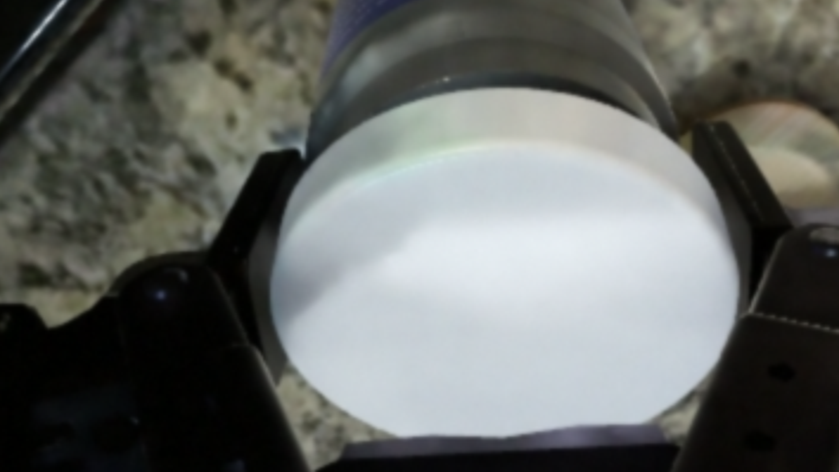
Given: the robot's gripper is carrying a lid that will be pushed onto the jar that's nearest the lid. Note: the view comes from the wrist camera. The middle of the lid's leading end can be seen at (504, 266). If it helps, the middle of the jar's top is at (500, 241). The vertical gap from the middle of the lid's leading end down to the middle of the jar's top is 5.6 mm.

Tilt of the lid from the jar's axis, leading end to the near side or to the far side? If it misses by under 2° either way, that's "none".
near side

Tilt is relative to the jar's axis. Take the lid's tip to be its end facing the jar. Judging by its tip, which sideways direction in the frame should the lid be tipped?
Left

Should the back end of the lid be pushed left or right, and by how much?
Right, 3°

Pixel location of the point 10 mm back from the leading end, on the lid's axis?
(504, 319)

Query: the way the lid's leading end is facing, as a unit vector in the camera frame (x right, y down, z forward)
[-0.01, -0.63, 0.78]

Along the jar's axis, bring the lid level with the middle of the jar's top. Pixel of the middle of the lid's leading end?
(502, 243)
